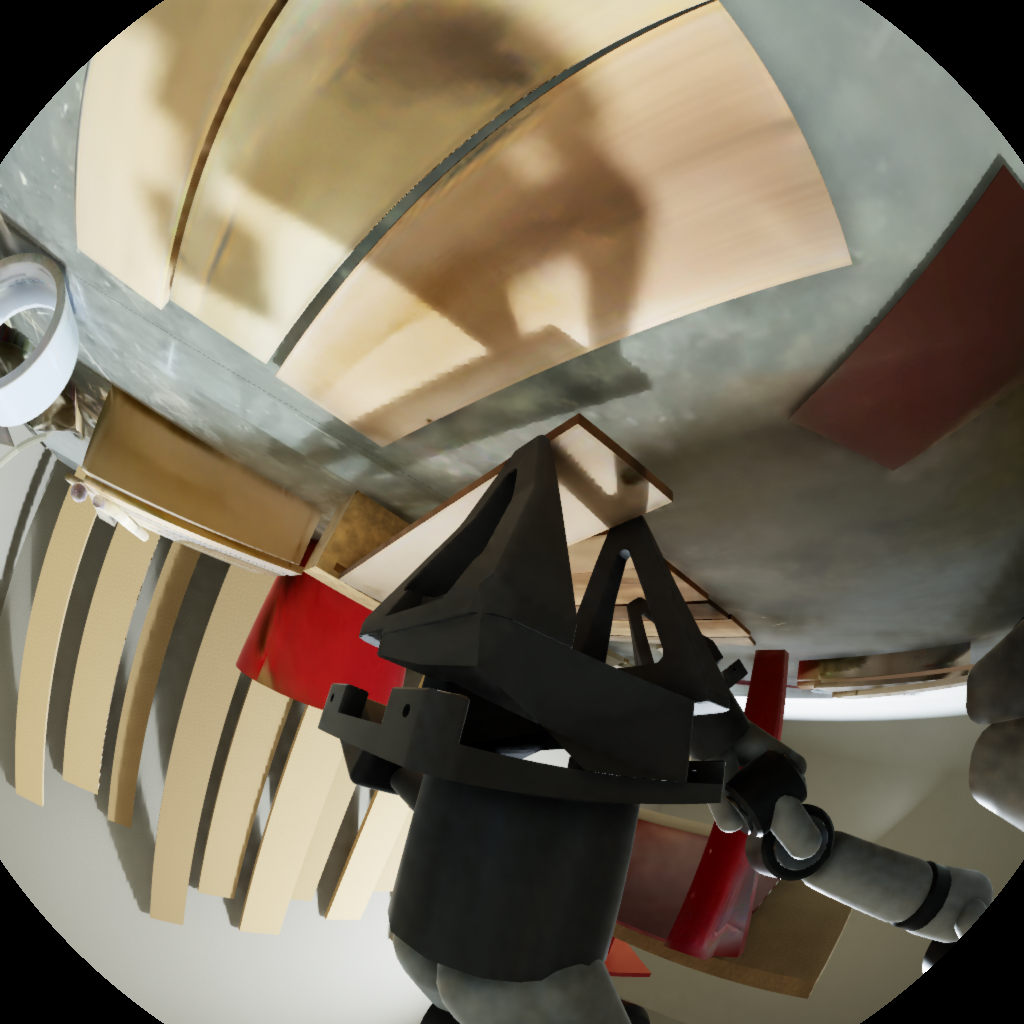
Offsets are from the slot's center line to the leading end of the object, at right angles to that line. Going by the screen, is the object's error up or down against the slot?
The error is down on the screen.
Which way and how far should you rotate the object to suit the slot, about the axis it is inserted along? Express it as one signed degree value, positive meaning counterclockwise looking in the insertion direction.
-2°
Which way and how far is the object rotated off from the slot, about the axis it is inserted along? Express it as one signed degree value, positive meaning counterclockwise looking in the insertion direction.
+2°
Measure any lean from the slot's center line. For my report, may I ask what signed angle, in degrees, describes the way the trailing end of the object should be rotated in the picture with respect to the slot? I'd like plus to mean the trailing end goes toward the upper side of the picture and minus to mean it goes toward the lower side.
-10°
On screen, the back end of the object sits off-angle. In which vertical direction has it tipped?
Up
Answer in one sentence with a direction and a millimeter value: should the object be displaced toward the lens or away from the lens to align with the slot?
It should be displaced 2.6 mm toward the lens.
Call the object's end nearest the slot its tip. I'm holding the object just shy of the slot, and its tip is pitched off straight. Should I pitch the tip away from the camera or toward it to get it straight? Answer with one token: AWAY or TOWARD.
AWAY
